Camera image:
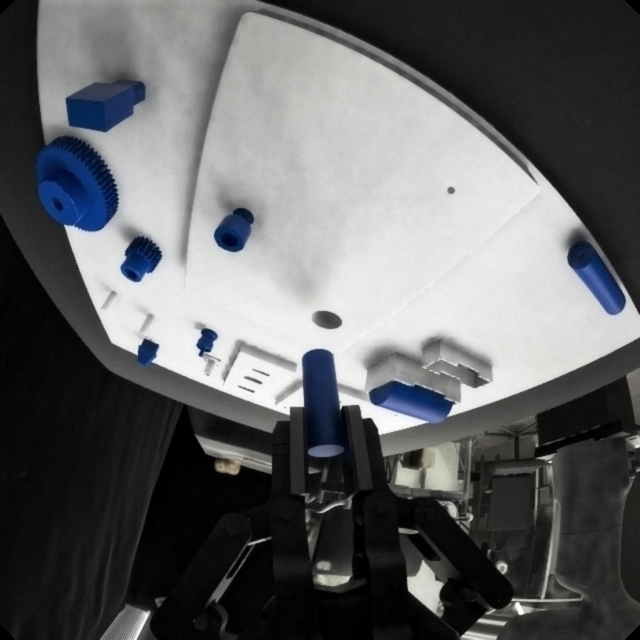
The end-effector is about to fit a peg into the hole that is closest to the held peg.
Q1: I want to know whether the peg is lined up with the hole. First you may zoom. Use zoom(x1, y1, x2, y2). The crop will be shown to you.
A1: zoom(190, 290, 410, 510)
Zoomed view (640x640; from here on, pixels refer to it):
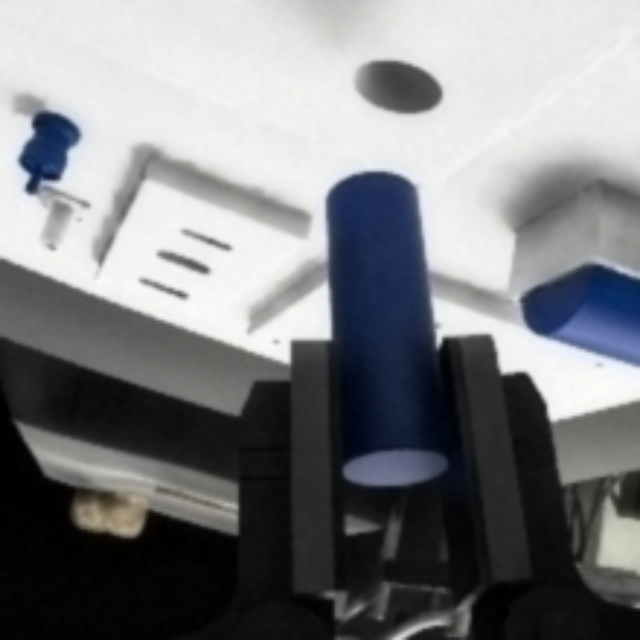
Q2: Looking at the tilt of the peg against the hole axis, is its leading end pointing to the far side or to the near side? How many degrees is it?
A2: far side, 13°
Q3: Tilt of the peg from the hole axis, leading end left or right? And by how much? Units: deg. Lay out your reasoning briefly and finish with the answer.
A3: Leading end at (372, 198)
30 mm back along its center line: (385, 353)
If it were straight, that would be at (333, 363)
The difference has a component of 46.7 px right
At about 6.45 px/mm, that's 46.7 / 6.45 = 7.2 mm
Its tail end leans asin(7.2 / 30) = 14° that way, so its leading end points left
So: left, 14°
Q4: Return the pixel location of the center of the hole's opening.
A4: (397, 88)
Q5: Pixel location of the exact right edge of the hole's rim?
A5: (441, 98)
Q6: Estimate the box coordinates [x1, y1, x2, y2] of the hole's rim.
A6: [352, 61, 442, 113]
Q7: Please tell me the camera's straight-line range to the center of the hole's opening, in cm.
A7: 16.4 cm
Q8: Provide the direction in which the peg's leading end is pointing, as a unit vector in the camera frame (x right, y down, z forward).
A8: [-0.07, -0.71, 0.70]
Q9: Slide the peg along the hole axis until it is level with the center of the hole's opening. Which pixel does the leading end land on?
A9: (397, 89)
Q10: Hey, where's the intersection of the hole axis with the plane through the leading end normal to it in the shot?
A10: (371, 198)
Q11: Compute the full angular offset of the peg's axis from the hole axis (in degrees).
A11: 19°
